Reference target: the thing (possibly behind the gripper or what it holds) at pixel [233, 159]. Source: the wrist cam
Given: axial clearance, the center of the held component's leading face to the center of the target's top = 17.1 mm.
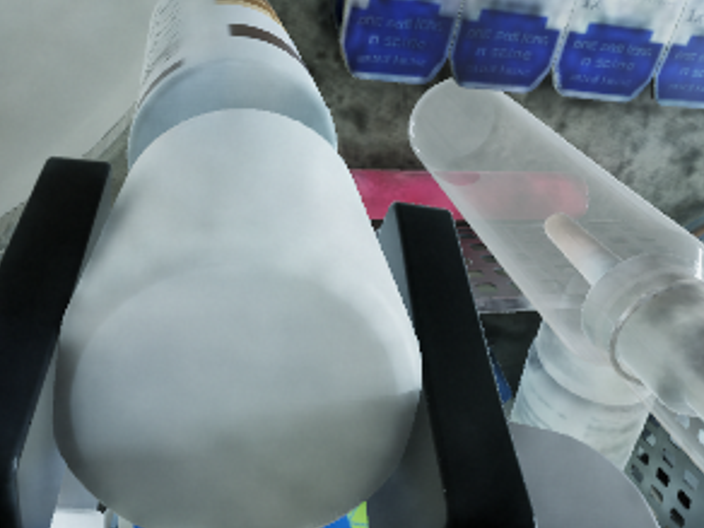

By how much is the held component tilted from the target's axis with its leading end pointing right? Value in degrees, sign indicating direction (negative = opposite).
4
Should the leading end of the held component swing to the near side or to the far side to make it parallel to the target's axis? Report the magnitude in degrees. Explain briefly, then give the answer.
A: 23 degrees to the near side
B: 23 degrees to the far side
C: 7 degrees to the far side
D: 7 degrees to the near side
If it were straight, the held component would be seen about 31° from end-on
It's seen about 24° from end-on
Its rear end leans 31 - 24 = 7° to the near side, so its leading end points to the far side
=> D
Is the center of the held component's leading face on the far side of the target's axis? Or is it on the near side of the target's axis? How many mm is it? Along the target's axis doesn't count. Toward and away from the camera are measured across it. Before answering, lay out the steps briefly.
Leading end at [238, 223], target at [233, 159]
Gap along the axis ≈ 17.1 mm
Pushed straight on, it lands at [231, 171]
Its miss has a component of 11.5 px to the far side
Scale that way ≈ 5.46 px/mm
Offset = 11.5 / 5.46 = 2.1 mm
=> Far side, 2.1 mm
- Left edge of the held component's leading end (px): [118, 238]
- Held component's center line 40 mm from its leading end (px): [234, 412]
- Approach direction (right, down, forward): [-0.10, -0.41, 0.91]
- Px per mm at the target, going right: 6.1
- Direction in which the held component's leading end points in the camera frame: [-0.02, -0.31, 0.95]
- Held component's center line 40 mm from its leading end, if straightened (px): [270, 450]
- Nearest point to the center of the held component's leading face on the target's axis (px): [240, 210]
